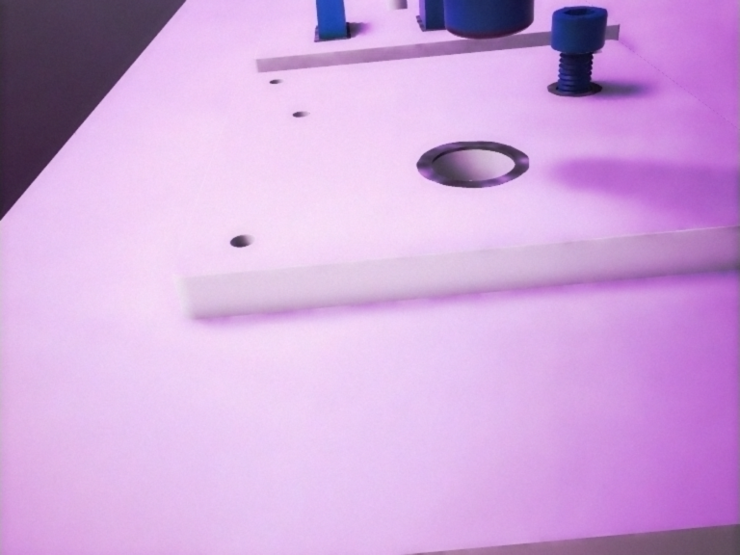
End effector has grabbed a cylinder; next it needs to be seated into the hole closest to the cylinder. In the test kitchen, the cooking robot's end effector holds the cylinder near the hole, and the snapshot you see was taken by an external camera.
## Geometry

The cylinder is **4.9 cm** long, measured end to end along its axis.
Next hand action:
Tilt the cylinder's back end 3.9 deg away from the camera, pivoting on its lower end. Move the cylinder 2.8 mm left. Then push it straight in.
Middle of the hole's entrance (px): [472, 162]
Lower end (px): [489, 24]
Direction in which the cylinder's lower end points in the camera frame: [0.12, 0.79, 0.60]
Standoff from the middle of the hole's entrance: 26.7 mm
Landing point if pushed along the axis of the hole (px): [487, 163]
